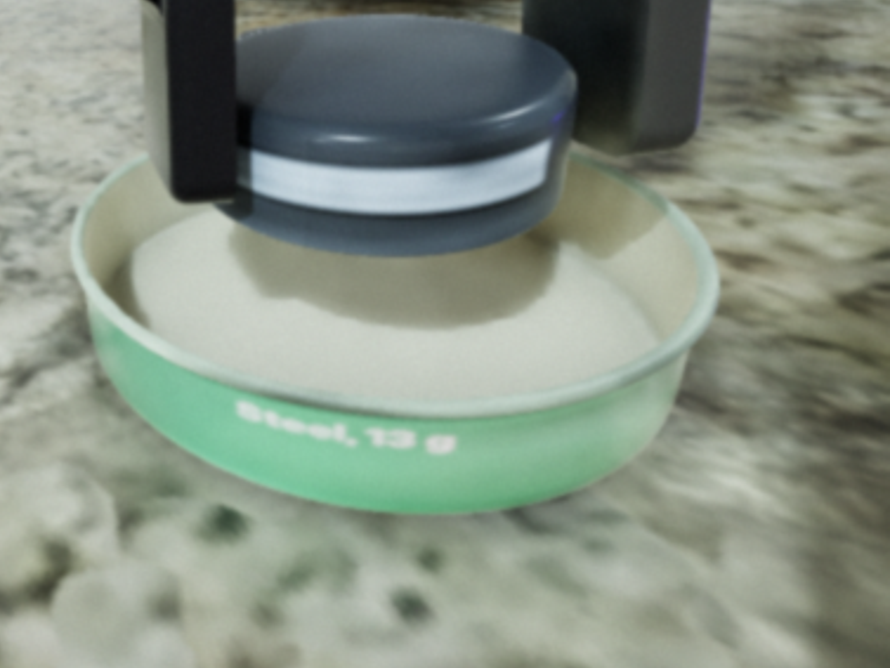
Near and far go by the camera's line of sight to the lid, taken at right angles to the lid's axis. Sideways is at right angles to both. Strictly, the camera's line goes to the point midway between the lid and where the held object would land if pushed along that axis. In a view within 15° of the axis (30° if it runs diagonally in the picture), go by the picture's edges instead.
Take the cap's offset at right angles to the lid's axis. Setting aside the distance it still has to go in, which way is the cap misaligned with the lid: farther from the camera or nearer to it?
Nearer
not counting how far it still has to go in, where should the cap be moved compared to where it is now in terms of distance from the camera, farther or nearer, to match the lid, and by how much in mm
farther, 4 mm
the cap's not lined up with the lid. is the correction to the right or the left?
to the left
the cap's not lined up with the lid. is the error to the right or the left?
to the right
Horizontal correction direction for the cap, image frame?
left
